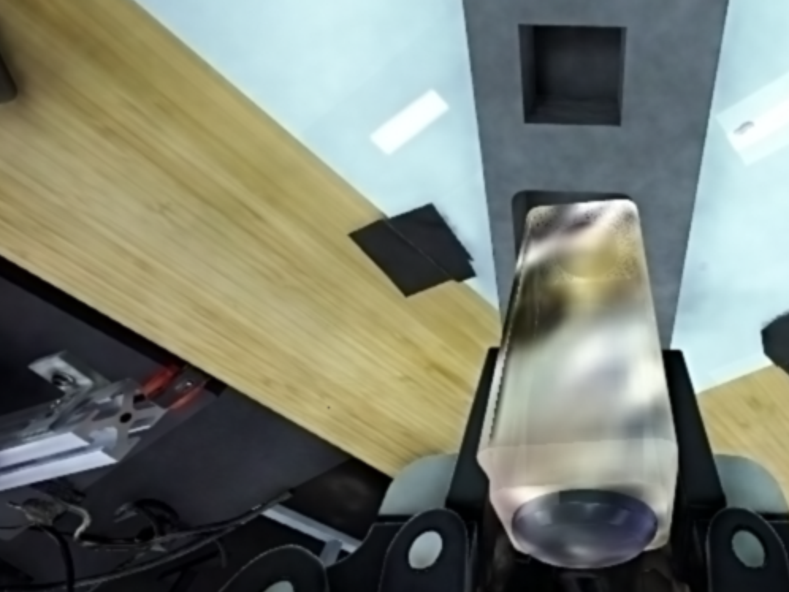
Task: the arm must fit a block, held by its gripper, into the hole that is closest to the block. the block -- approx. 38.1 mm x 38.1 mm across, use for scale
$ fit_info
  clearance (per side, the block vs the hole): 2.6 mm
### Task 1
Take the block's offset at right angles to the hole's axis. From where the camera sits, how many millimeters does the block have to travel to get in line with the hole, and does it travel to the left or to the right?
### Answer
5.2 mm, to the left
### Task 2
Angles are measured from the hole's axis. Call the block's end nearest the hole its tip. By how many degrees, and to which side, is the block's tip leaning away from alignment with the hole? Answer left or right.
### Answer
2 degrees, left
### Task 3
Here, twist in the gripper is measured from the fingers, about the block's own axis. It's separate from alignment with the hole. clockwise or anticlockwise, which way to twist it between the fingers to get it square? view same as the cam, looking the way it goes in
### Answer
clockwise
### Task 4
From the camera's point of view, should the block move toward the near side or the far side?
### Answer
Toward the far side.
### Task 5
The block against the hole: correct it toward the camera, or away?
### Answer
away
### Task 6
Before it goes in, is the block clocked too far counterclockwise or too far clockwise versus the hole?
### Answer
counterclockwise
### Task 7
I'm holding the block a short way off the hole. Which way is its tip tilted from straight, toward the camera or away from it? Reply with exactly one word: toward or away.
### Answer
toward
